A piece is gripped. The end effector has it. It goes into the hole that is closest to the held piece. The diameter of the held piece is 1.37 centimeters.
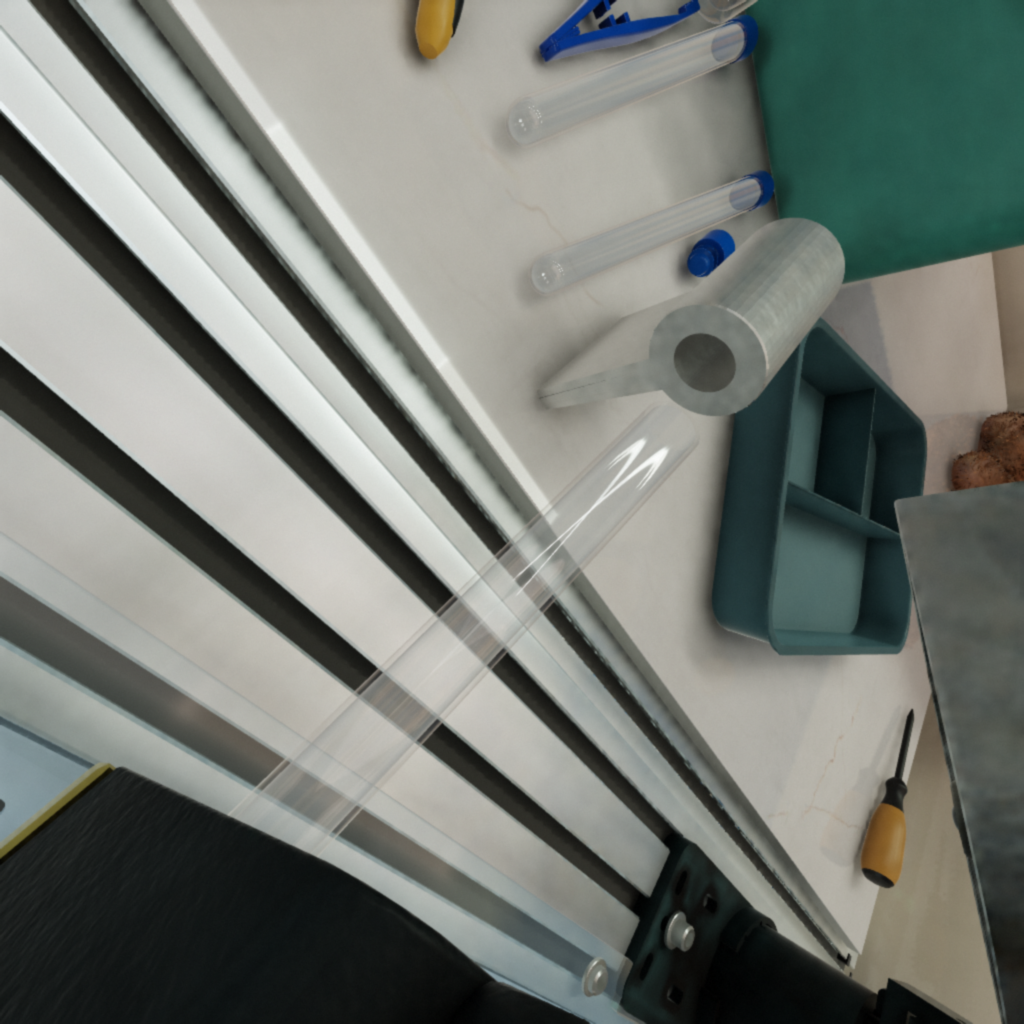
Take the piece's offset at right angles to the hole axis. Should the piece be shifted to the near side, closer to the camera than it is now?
No

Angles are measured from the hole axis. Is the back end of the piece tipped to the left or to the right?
left

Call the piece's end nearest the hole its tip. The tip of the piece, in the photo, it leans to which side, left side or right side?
right

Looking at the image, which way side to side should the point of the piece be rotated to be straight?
Left

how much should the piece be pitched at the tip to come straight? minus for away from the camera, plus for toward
-5°

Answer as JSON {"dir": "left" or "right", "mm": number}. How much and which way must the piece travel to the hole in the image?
{"dir": "left", "mm": 4.3}

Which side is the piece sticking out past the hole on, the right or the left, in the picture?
right

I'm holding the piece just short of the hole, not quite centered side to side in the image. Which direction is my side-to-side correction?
Leftward.
